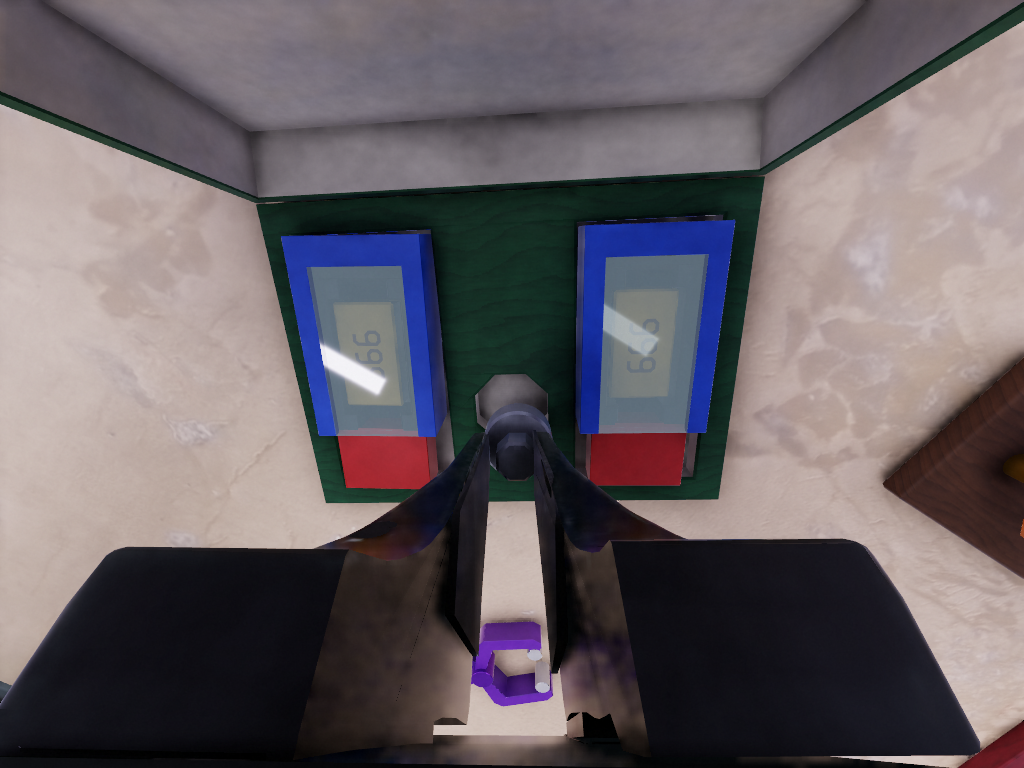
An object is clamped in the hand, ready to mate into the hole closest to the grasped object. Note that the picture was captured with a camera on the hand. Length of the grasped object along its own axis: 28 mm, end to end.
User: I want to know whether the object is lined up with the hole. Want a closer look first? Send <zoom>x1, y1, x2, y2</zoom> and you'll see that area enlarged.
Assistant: <zoom>410, 320, 610, 520</zoom>
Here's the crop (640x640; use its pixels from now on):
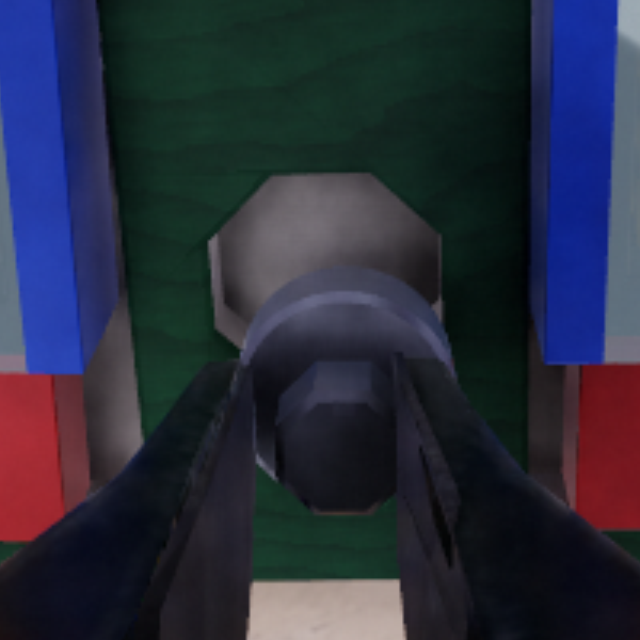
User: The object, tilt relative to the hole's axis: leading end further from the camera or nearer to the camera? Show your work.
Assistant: If it were straight, the object would be seen about 27° from end-on
It's seen about 20° from end-on
Its tail end leans 27 - 20 = 7° nearer to the camera, so its leading end points further from the camera
Answer: further
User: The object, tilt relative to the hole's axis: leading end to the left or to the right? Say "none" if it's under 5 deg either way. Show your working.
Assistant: Leading end at [346, 365]
20 mm back along its center line: [343, 427]
If it were straight, that would be at [340, 447]
The difference has a component of 1.3 px to the right
At about 9.13 px/mm, that's 1.3 / 9.13 = 0.1 mm
Its tail end leans asin(0.1 / 20) = 0° that way
Answer: none
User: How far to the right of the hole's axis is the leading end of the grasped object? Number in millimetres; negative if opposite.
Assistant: +3.6
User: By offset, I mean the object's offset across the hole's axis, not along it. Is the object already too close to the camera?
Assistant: No
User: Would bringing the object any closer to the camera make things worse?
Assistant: No
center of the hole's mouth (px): [325, 286]
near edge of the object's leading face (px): [356, 264]
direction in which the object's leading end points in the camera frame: [0.03, -0.22, 0.97]
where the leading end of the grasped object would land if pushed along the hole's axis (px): [347, 347]
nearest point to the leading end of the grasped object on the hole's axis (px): [323, 302]
